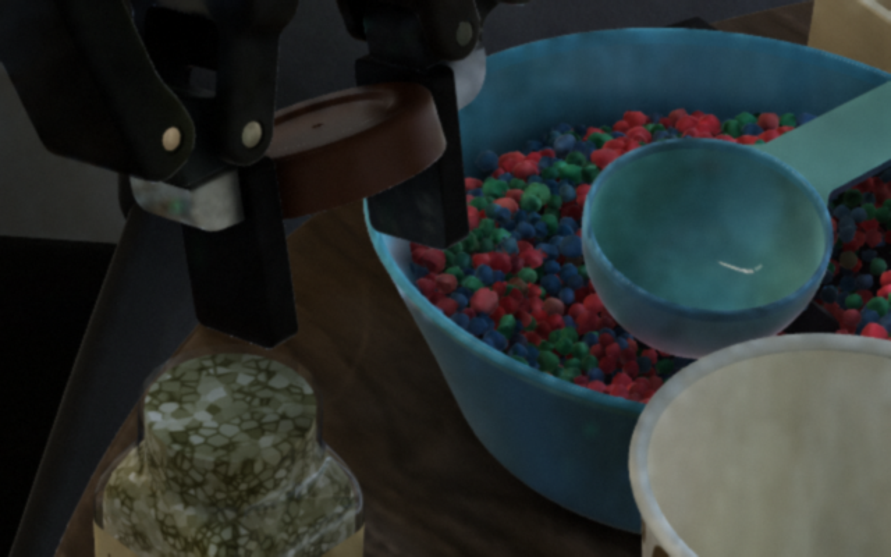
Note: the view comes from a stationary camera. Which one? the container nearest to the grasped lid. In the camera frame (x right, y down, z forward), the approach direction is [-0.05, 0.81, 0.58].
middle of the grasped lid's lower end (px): (334, 178)
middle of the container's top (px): (230, 400)
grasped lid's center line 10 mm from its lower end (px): (318, 129)
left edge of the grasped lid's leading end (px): (221, 213)
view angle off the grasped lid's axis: 76°
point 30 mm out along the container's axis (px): (230, 276)
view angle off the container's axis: 51°
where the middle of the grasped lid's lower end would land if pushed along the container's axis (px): (329, 368)
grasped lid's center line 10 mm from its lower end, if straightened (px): (336, 134)

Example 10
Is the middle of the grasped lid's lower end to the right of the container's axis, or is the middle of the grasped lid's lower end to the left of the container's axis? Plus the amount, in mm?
19.4 mm right

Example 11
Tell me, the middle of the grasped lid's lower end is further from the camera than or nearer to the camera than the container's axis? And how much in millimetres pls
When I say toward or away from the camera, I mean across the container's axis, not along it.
10.7 mm further

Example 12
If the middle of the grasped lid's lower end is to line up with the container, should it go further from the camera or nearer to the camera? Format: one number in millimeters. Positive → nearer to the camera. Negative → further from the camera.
10.7

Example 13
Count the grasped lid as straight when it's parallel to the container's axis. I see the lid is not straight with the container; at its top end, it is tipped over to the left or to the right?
It is tipped to the left.

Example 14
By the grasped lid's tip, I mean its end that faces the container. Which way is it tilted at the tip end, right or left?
right

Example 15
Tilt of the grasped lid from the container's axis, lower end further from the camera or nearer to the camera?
nearer

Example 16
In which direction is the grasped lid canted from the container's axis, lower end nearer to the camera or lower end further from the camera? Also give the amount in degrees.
19° nearer
